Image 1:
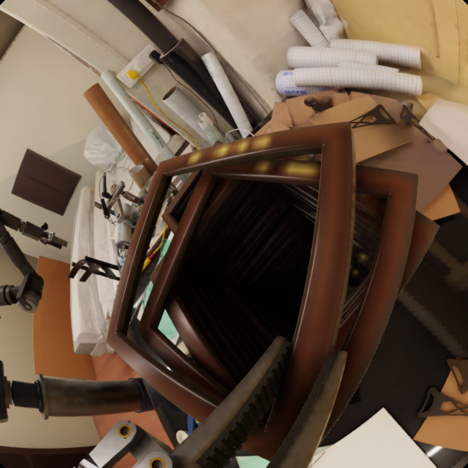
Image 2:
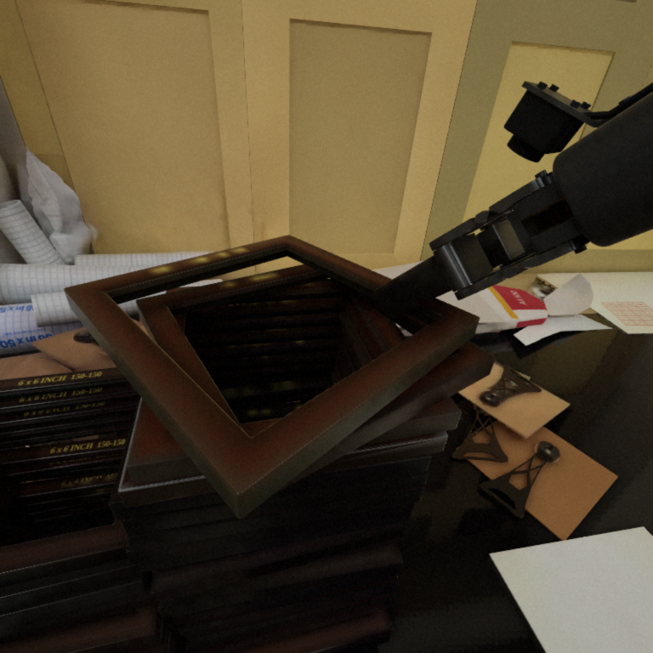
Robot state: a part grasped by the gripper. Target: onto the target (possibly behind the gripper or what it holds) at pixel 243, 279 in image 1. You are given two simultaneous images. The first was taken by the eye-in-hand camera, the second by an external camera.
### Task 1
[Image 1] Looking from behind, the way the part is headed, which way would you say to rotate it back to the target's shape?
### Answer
Clockwise.
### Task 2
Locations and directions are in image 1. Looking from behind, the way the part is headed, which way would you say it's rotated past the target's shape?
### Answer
Counterclockwise.
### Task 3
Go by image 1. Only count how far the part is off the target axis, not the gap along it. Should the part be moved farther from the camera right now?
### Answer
No
